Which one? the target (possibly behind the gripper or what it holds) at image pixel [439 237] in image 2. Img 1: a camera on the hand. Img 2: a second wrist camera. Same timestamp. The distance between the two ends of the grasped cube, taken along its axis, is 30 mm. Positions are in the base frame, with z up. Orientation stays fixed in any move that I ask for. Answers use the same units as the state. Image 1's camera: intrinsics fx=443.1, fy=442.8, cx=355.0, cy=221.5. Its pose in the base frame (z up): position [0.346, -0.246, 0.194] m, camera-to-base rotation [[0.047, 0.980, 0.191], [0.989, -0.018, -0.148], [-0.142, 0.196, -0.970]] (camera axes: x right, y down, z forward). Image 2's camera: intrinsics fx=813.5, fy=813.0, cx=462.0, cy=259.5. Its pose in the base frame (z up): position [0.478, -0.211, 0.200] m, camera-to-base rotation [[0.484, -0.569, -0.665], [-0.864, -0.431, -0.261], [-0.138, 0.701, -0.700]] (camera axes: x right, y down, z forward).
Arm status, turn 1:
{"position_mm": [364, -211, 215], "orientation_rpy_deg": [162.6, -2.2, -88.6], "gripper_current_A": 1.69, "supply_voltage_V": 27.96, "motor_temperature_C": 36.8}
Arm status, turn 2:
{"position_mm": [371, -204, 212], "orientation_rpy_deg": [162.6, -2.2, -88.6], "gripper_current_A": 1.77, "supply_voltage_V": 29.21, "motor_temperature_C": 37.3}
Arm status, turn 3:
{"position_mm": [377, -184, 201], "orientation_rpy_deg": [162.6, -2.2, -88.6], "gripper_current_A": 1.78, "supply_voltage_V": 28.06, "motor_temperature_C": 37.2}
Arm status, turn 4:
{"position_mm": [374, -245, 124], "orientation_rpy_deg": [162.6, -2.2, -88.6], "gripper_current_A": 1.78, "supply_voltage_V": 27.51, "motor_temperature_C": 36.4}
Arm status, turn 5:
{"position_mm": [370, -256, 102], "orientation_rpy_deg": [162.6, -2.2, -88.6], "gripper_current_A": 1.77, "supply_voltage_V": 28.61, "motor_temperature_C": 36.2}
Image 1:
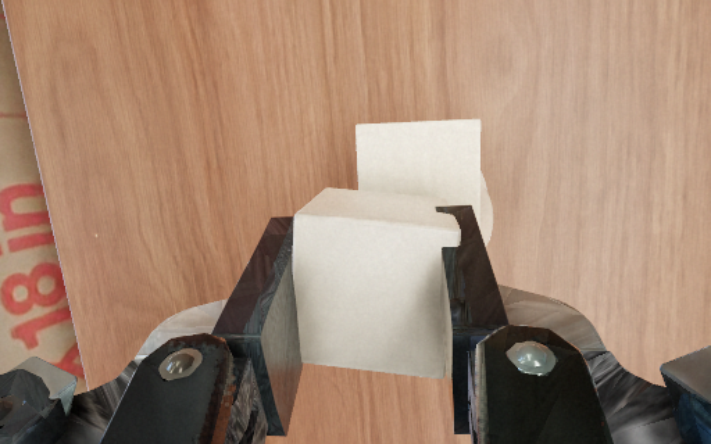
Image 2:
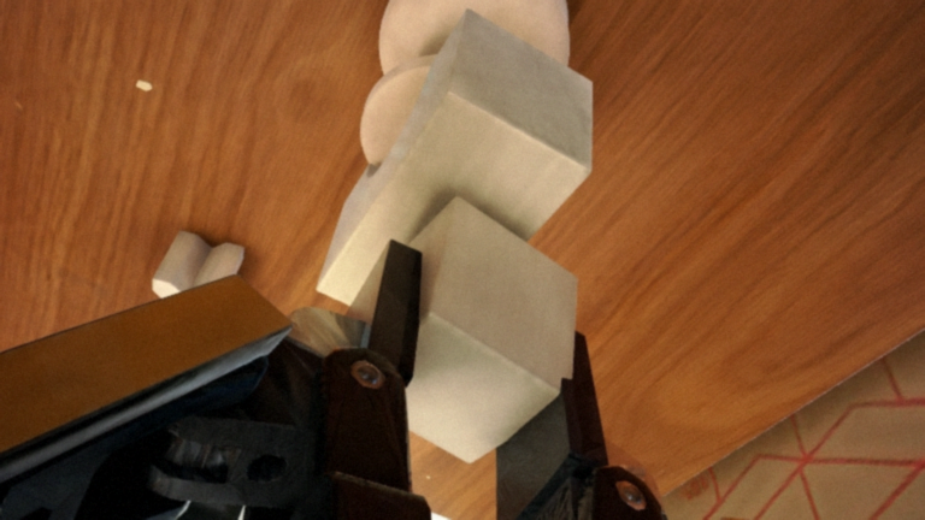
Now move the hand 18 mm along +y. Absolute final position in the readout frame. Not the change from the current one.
[370, -238, 102]
